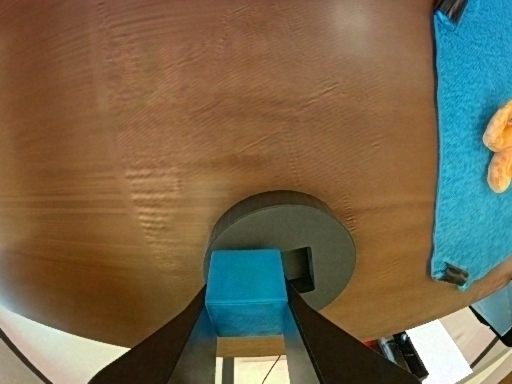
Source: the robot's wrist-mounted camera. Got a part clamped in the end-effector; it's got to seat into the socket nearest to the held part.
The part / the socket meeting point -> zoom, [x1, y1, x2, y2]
[100, 140, 340, 380]
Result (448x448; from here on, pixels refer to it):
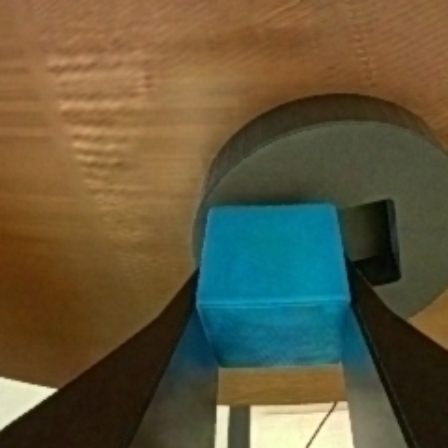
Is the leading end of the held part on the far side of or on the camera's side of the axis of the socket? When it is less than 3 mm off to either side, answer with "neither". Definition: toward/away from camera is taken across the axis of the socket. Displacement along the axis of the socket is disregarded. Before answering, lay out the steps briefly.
Leading end at (274, 244), socket at (340, 255)
Gap along the axis ≈ 9.0 mm
Pushed straight in, it lands at (274, 222)
Its miss has a component of 40.2 px towards the camera
Scale that way ≈ 2.71 px/mm
Offset = 40.2 / 2.71 = 14.8 mm
Answer: camera's side
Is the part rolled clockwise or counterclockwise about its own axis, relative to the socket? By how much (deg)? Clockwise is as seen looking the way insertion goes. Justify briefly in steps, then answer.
Across its leading end, its midline runs from (215, 245) to (333, 241)
Matched to the socket, that would run from (218, 251) to (332, 234)
So it's rolled about 10° clockwise
Answer: clockwise, 10°
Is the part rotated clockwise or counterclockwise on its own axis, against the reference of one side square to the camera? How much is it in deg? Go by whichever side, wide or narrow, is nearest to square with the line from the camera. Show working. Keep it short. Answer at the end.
Across its leading end, its midline runs from (215, 245) to (333, 241)
Square to the camera, that would run from (215, 243) to (333, 242)
So it's rolled about 2° counterclockwise
Answer: counterclockwise, 2°
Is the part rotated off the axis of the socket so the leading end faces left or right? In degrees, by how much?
right, 1°
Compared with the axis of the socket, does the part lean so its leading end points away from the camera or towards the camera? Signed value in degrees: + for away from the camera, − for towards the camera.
-7
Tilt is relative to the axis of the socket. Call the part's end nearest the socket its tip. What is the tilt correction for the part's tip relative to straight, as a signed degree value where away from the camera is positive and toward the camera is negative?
+7°
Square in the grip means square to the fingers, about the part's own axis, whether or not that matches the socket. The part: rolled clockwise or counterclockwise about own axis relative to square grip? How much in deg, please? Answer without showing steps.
clockwise, 1°
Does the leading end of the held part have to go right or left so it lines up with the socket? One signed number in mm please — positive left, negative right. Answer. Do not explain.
-17.2
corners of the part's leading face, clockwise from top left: (208, 204), (335, 200), (331, 275), (222, 279)
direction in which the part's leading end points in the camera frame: [-0.04, -0.48, 0.88]
